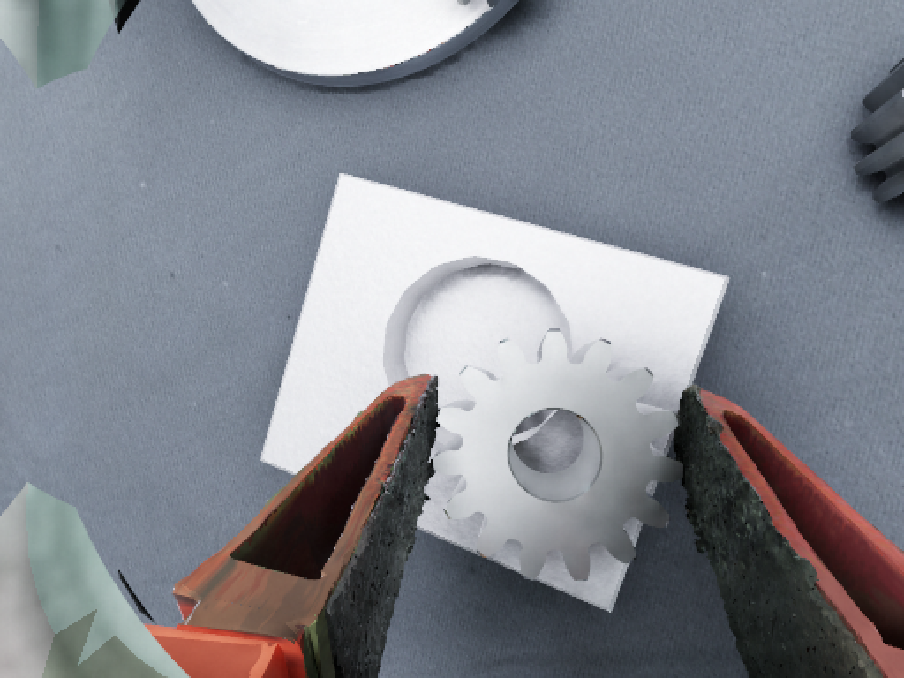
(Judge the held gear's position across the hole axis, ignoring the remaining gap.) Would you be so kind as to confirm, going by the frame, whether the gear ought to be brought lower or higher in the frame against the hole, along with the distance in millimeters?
Higher, 17.1 mm
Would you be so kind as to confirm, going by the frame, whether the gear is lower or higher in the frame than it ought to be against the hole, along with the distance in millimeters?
Lower, 17.1 mm
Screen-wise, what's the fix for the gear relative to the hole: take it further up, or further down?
Take it further up on the screen.
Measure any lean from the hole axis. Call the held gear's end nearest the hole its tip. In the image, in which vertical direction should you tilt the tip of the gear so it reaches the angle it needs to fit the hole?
Up
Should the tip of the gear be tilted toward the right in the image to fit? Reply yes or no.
yes
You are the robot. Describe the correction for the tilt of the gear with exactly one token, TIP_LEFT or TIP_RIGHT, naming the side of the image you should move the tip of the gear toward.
TIP_RIGHT
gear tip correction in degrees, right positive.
8
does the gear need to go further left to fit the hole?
yes
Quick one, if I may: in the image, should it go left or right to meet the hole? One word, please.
left
